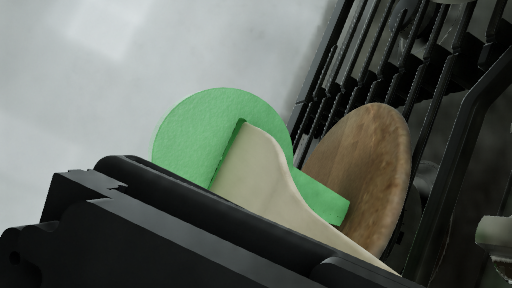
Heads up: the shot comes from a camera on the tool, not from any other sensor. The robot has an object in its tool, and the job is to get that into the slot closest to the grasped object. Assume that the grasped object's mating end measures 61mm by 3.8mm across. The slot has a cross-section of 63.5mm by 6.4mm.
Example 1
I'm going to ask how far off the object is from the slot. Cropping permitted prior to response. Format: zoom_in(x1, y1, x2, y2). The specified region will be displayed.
zoom_in(150, 90, 330, 270)
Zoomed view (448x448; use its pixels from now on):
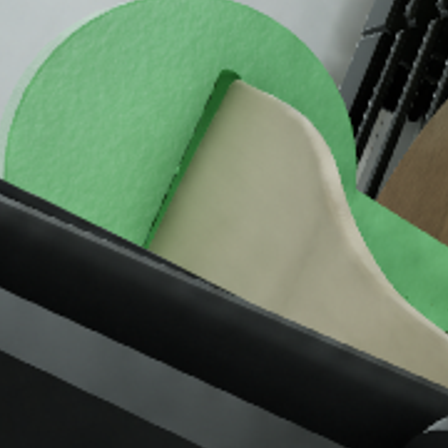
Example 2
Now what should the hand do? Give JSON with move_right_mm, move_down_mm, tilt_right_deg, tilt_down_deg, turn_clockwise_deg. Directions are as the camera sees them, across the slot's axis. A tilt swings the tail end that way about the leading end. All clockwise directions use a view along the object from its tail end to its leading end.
{"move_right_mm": 0.5, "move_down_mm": 0.3, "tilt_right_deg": -3, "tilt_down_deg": -9, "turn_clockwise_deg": -1}
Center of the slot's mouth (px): (186, 174)
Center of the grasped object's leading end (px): (188, 175)
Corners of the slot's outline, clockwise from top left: (222, 66), (242, 75), (150, 284), (129, 275)
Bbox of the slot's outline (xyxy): [129, 66, 242, 284]
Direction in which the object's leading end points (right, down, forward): [-0.31, -0.21, 0.93]
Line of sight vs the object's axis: 20°
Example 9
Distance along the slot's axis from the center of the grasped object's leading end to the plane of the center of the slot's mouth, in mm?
Unclear when looking along the axis: probably 0 to 38 mm. A side view would help.
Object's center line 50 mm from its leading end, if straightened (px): (232, 190)
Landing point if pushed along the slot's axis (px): (184, 173)
